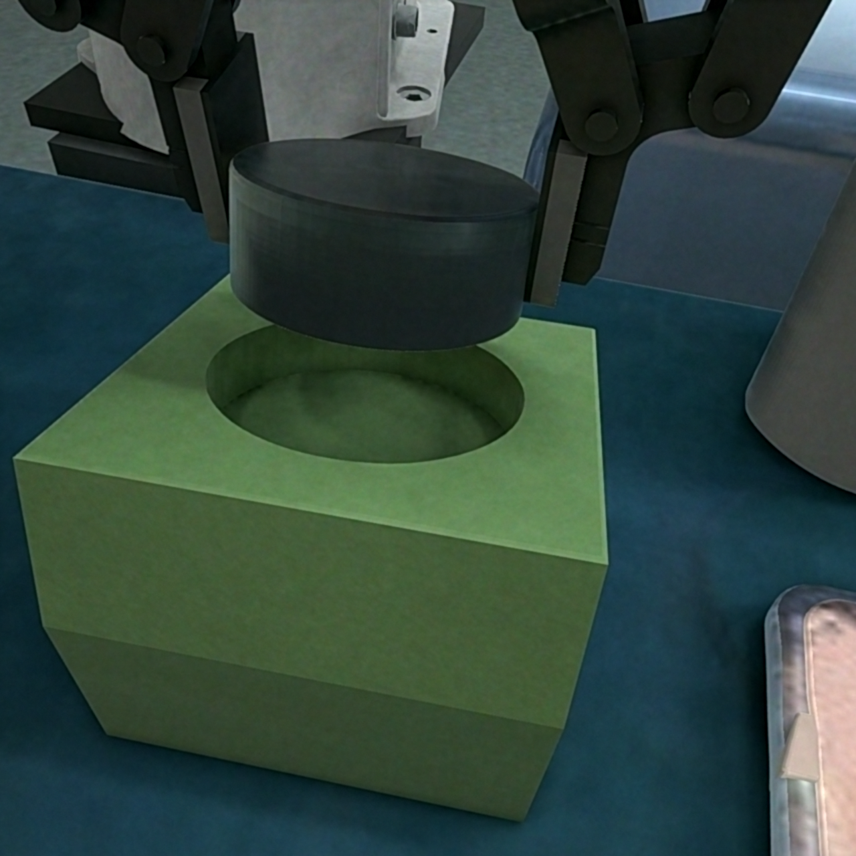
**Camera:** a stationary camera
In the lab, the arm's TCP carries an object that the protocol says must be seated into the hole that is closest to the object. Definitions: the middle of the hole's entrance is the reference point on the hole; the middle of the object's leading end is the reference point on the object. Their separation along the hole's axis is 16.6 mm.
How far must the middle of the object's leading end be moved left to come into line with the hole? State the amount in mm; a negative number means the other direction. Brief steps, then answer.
Leading end at x=378, y=289, hole at x=367, y=377
Gap along the axis ≈ 16.6 mm
Pushed straight in, it lands at x=372, y=361
Its miss has a component of 3.5 px right
Scale that way ≈ 4.63 px/mm
Offset = 3.5 / 4.63 = 0.8 mm
So: 0.8
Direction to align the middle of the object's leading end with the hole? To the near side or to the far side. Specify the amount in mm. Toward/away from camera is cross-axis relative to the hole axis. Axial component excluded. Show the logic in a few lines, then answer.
Leading end at x=378, y=289, hole at x=367, y=377
Gap along the axis ≈ 16.6 mm
Pushed straight in, it lands at x=372, y=361
Its miss has a component of 17.0 px to the far side
Scale that way ≈ 2.02 px/mm
Offset = 17.0 / 2.02 = 8.4 mm
So: Near side, 8.4 mm
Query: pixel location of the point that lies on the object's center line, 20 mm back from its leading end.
x=387, y=194
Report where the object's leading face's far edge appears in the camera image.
x=381, y=245
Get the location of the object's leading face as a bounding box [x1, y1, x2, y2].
[230, 242, 520, 352]
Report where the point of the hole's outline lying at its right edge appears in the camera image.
x=524, y=390
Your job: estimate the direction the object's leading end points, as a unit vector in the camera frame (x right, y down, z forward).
[-0.13, 0.86, 0.49]
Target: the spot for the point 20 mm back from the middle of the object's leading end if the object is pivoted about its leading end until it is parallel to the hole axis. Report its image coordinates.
x=385, y=194
